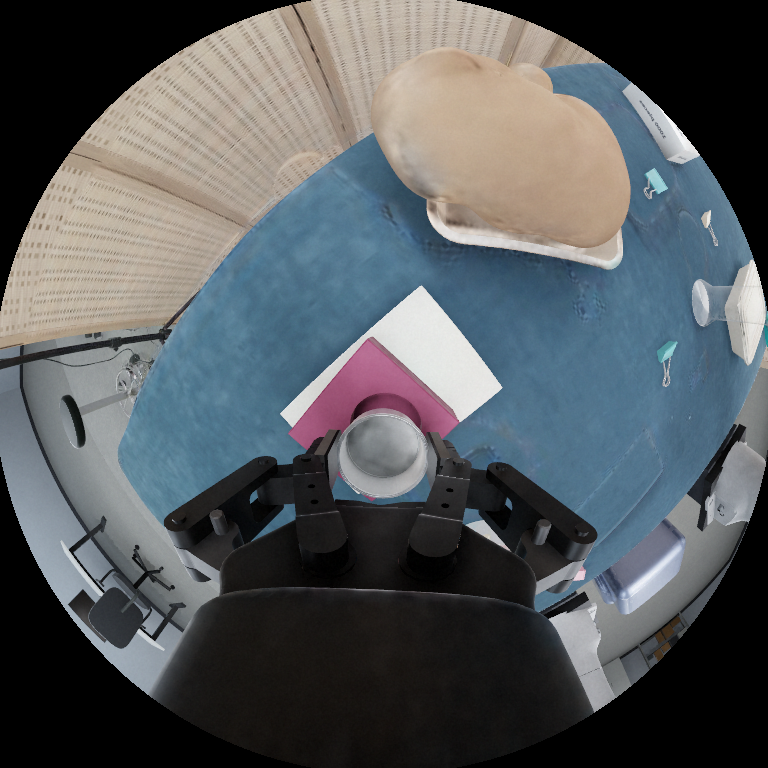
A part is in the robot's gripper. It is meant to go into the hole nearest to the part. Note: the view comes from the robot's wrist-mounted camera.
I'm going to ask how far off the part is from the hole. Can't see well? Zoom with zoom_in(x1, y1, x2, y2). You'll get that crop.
zoom_in(310, 380, 460, 530)
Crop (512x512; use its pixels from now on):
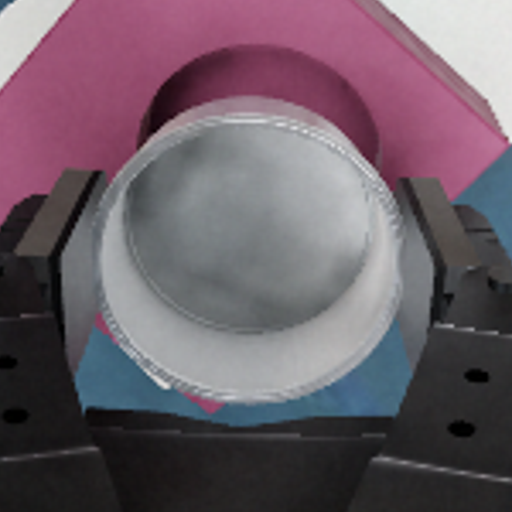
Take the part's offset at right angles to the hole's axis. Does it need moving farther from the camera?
No.
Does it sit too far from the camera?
Yes.
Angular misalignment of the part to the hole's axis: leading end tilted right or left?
left
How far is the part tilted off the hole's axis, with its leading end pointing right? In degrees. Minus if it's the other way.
-3
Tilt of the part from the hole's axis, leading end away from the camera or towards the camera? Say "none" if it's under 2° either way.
away
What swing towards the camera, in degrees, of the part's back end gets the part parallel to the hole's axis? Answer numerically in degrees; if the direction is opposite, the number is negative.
-5
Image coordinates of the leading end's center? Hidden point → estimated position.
[249, 221]
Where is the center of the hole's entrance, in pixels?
[257, 163]
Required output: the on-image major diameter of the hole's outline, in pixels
246
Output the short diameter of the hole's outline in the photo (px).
225
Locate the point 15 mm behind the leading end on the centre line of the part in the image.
[248, 253]
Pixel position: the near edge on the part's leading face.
[272, 96]
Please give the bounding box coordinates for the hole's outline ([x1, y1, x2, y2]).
[137, 44, 381, 271]
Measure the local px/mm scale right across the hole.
5.0
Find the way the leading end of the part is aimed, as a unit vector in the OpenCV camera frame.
[0.01, -0.14, 0.99]
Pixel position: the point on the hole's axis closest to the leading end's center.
[248, 208]
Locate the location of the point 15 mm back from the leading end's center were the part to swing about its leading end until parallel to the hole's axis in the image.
[241, 260]
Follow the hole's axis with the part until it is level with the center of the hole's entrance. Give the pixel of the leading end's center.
[258, 175]
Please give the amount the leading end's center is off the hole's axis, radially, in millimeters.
2.6
